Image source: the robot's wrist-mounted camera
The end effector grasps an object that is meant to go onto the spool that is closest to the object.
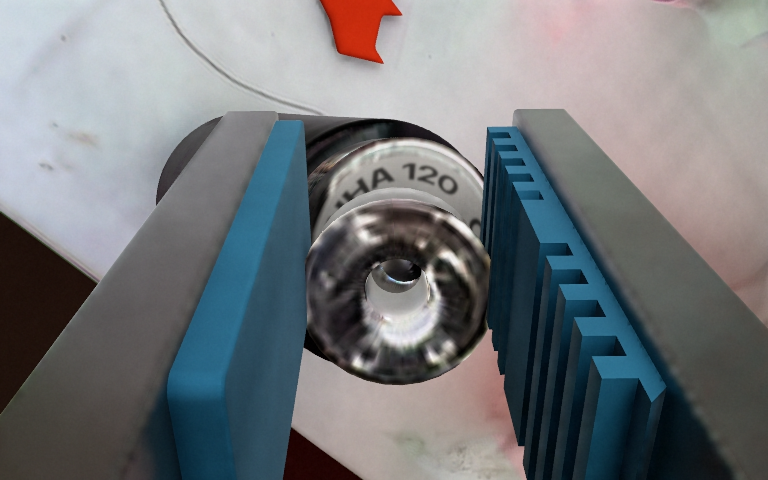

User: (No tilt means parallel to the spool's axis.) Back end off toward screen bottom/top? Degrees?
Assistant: Toward screen bottom, 16°
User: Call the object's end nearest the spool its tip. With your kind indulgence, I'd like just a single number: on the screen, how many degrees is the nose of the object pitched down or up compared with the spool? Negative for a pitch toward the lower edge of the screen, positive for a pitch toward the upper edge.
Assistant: +16°
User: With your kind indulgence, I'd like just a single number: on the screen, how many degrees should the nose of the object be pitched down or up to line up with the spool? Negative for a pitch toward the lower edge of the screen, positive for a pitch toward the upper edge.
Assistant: -16°
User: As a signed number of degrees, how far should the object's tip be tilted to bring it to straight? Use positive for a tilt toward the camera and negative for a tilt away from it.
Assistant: +18°
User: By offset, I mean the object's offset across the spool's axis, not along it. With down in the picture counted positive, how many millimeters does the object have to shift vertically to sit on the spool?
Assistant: -2.4 mm
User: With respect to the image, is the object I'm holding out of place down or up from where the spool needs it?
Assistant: down
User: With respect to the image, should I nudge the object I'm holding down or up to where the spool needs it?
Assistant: up
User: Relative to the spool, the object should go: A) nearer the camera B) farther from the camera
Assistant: B
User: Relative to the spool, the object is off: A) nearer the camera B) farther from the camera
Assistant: A
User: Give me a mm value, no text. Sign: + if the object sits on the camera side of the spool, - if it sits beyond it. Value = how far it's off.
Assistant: 4.3
